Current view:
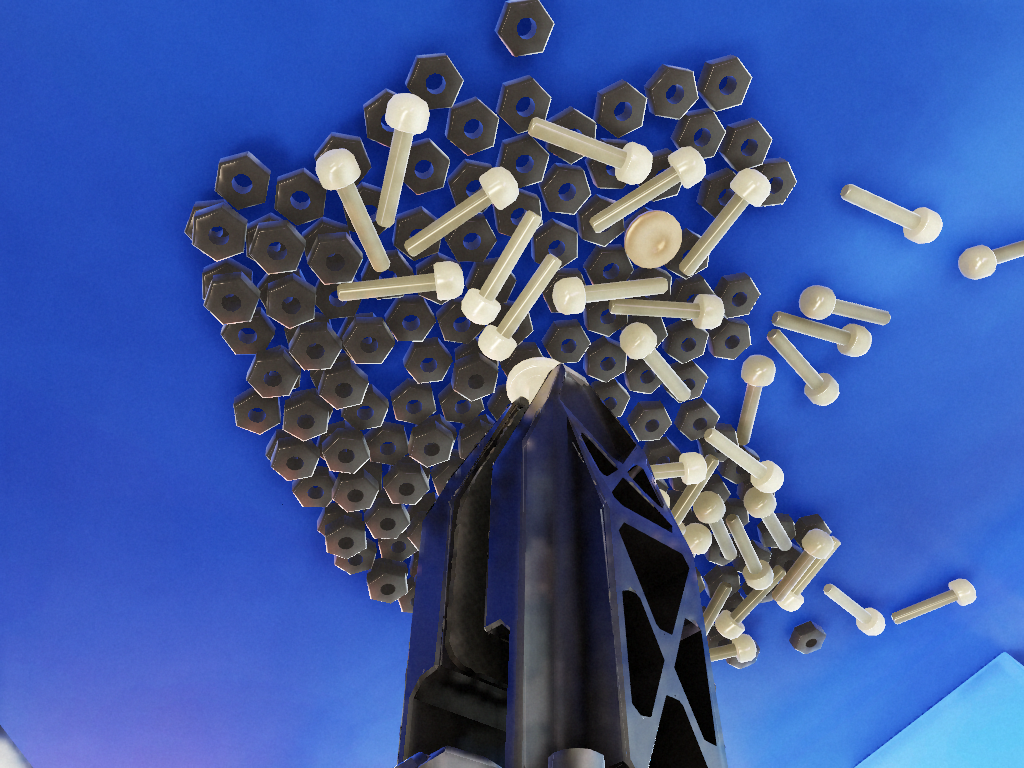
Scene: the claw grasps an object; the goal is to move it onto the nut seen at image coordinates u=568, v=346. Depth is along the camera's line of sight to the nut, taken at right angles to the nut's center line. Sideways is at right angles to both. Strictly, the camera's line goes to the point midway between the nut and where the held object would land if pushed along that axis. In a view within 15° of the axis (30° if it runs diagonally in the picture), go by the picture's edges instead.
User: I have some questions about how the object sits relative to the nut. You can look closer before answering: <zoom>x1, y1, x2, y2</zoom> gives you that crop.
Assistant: <zoom>440, 280, 630, 470</zoom>
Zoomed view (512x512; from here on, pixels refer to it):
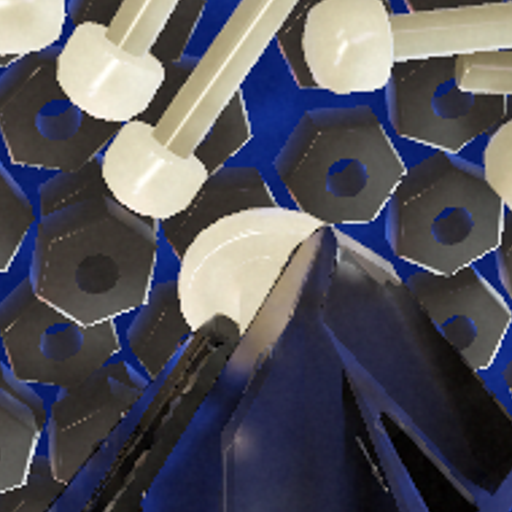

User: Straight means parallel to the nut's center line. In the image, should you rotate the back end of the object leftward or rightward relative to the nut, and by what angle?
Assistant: Rightward, 16°

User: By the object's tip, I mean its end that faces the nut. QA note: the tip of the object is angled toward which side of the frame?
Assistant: Right

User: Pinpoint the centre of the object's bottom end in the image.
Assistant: [270, 279]

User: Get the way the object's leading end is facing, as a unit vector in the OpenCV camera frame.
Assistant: [0.04, -0.64, 0.77]

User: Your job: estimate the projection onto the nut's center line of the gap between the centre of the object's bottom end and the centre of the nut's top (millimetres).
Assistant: 7.2

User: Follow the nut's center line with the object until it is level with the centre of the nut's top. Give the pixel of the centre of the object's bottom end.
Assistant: [246, 226]
